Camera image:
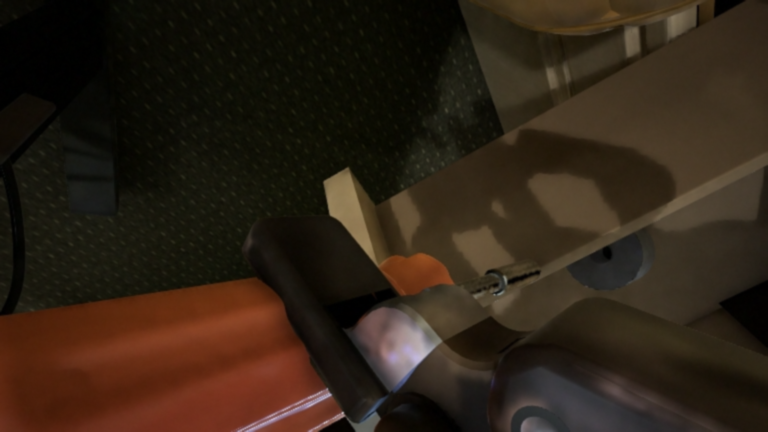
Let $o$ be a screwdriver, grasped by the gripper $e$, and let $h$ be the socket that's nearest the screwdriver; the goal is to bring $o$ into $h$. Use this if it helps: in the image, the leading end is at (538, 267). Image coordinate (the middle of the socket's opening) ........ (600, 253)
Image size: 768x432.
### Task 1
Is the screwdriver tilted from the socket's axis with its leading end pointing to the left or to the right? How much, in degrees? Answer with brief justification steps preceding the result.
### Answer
Leading end at (538, 267)
50 mm back along its center line: (488, 283)
If it were straight, that would be at (485, 278)
The difference has a component of 3.4 px to the right
At about 2.63 px/mm, that's 3.4 / 2.63 = 1.3 mm
Its back end leans asin(1.3 / 50) = 1° that way, so its leading end points to the left
Answer: 1° left
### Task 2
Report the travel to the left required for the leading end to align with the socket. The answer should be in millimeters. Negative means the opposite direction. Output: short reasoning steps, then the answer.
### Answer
Leading end at (538, 267), socket at (600, 253)
Gap along the axis ≈ 96.3 mm
Pushed straight in, it lands at (597, 254)
Its miss has a component of 2.4 px to the left
Scale that way ≈ 1.78 px/mm
Offset = 2.4 / 1.78 = 1.3 mm
Answer: -1.3
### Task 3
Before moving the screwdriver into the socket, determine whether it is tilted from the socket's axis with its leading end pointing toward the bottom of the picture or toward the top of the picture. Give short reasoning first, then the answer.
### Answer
Leading end at (538, 267)
50 mm back along its center line: (488, 283)
If it were straight, that would be at (485, 278)
The difference has a component of 5.0 px toward the bottom of the picture
At about 2.86 px/mm, that's 5.0 / 2.86 = 1.7 mm
Its back end leans asin(1.7 / 50) = 2° that way, so its leading end points toward the top of the picture
Answer: up
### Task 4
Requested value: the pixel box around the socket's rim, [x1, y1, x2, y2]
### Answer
[589, 243, 611, 263]
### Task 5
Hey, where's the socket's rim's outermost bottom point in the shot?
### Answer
(600, 263)
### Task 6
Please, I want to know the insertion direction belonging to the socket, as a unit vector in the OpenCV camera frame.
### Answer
[0.65, 0.01, 0.76]
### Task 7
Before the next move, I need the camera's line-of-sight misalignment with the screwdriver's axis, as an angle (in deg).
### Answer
21
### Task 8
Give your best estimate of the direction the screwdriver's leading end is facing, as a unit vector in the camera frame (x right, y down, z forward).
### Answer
[0.63, -0.02, 0.77]
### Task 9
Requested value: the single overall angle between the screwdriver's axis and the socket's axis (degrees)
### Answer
2
